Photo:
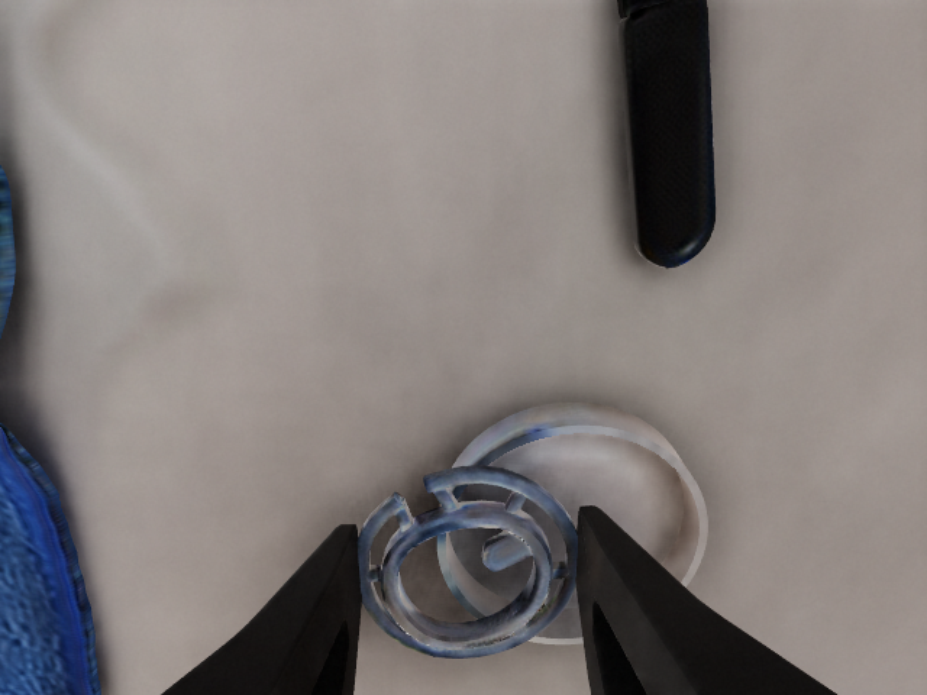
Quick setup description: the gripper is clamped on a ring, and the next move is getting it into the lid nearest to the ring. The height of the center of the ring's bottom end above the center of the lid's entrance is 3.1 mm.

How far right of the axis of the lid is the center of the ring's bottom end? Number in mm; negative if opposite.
-19.1
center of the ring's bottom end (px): (463, 561)
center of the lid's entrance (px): (572, 543)
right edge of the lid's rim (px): (700, 527)
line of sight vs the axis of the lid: 41°
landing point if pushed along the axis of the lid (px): (463, 549)
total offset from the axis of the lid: 19.2 mm
